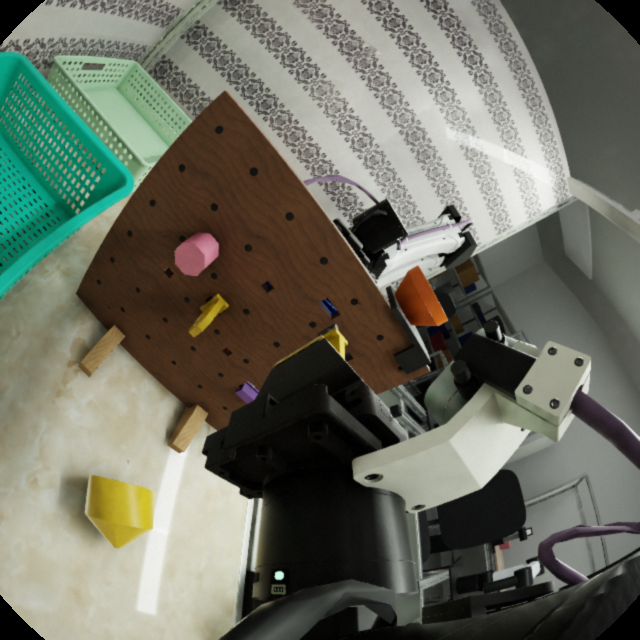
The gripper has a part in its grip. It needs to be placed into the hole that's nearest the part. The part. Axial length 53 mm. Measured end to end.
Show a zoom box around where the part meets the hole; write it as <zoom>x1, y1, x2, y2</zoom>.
<zoom>280, 270, 380, 370</zoom>
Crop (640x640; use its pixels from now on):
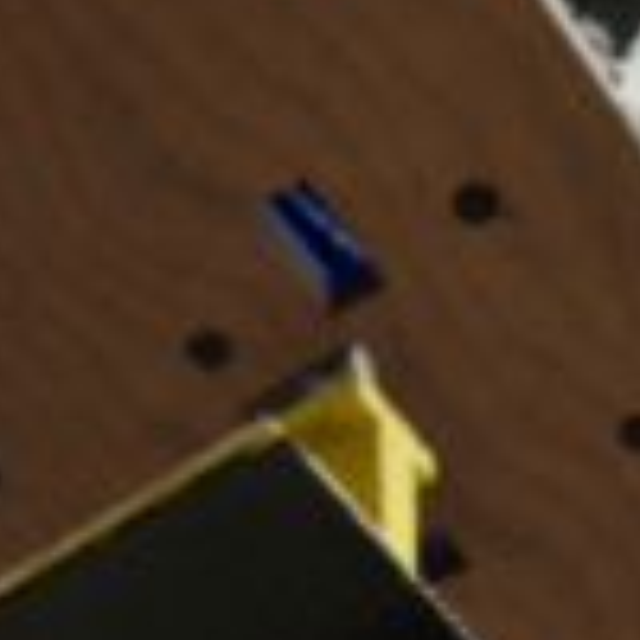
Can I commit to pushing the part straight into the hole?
Not yet. Swing the part's back end 4 degrees to the left, pivoting on its leading end. Move the part 0.0014 m to the left and 0.0044 m nearer to the camera. Then guide it straight in.
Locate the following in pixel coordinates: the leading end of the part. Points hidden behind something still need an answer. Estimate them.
[305, 384]
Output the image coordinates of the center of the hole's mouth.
[315, 249]
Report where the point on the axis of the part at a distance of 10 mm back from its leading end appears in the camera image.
[303, 437]
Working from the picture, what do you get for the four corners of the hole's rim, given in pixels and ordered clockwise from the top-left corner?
[243, 212], [302, 178], [386, 285], [327, 317]
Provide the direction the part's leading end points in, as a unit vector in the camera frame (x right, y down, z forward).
[0.04, -0.55, 0.83]
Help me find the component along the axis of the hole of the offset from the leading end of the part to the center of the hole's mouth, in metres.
0.0219 m
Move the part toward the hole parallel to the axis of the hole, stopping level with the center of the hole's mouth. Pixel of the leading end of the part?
[321, 281]
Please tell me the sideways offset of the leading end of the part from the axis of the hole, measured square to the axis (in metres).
0.0046 m
